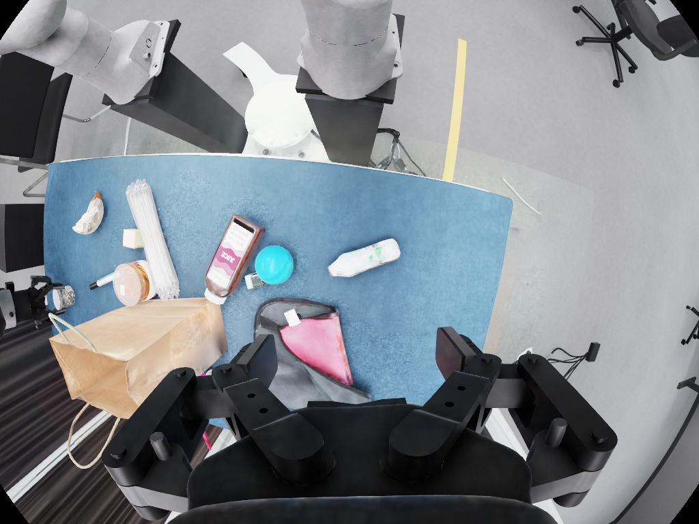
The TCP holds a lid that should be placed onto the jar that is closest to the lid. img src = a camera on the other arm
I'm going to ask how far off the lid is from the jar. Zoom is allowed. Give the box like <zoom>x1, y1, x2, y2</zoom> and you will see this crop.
<zoom>0, 250, 100, 350</zoom>
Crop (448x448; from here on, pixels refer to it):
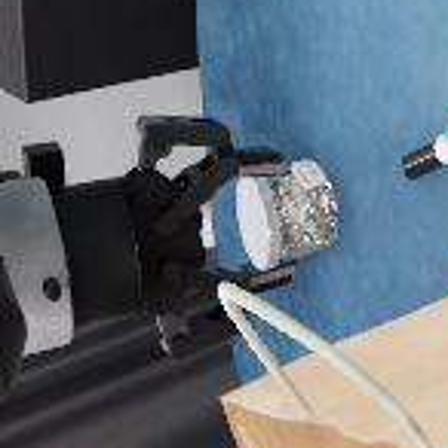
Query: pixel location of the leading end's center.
[263, 219]
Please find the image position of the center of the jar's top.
[276, 216]
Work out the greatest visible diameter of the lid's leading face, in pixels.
98 px
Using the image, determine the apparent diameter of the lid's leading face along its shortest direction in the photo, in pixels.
28 px
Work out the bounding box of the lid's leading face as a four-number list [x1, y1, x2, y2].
[248, 170, 280, 267]
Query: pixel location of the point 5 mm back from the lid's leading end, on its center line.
[257, 220]
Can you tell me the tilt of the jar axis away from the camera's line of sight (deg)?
60°
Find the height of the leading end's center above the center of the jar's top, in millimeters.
8.8 mm
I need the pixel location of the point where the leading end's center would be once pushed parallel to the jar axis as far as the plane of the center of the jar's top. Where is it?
[274, 215]
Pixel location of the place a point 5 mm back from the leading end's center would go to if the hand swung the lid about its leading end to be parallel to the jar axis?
[257, 221]
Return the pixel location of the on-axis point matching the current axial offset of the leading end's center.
[265, 219]
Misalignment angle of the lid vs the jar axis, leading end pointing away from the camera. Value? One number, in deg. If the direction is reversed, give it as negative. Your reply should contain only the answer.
-9
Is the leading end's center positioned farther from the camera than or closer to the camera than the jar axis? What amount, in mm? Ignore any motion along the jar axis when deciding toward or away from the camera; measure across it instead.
Can't tell exactly from this view: probably between 2.0 mm closer and 16.0 mm farther. I'd look again from closer, or from another side.
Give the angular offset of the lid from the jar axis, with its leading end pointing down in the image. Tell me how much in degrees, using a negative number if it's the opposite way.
+5
